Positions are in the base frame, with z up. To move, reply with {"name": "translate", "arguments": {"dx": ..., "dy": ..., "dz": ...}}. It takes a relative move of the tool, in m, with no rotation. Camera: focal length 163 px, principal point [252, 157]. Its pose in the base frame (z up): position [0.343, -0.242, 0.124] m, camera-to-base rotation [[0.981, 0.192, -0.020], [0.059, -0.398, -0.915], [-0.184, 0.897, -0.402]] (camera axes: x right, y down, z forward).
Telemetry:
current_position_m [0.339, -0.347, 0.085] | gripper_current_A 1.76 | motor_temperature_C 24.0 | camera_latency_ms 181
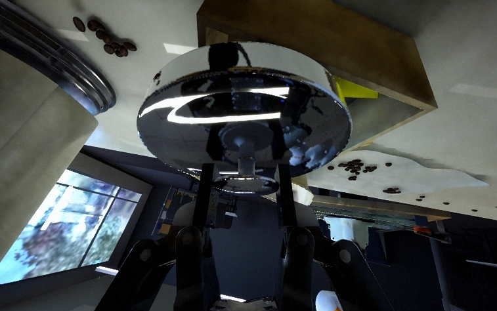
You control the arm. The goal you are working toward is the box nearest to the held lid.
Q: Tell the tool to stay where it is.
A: {"name": "translate", "arguments": {"dx": 0.000, "dy": 0.000, "dz": 0.000}}
